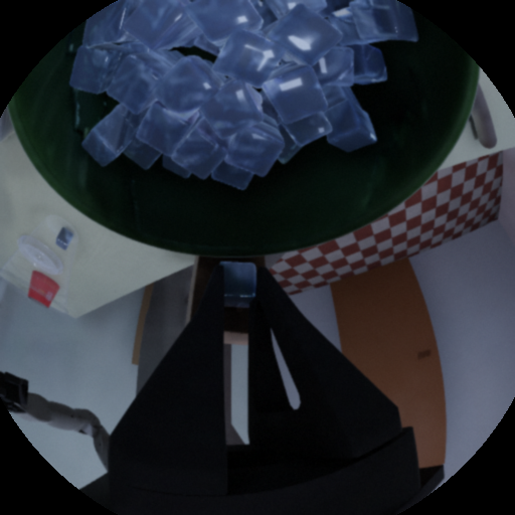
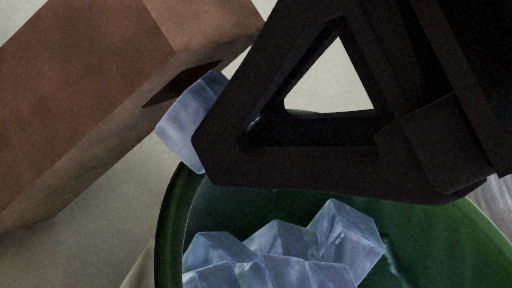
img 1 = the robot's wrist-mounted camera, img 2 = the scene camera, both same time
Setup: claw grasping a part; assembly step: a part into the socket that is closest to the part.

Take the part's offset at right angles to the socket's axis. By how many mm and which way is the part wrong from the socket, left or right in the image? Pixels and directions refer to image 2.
1.8 mm left
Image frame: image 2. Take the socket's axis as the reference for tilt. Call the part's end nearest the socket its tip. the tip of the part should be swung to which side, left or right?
right
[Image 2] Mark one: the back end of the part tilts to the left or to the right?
right
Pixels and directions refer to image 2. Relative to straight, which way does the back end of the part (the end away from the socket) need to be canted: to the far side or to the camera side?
Camera side
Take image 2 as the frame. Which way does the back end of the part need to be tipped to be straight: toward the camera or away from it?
The back end needs to be tipped toward the camera.
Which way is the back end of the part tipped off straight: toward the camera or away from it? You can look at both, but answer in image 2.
The back end is tipped away from the camera.
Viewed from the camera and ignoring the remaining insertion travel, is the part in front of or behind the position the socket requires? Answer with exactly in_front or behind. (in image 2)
in_front
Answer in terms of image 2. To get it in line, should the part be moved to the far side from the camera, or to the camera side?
To the far side from the camera, 2.6 mm.
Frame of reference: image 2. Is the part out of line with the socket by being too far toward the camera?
Yes
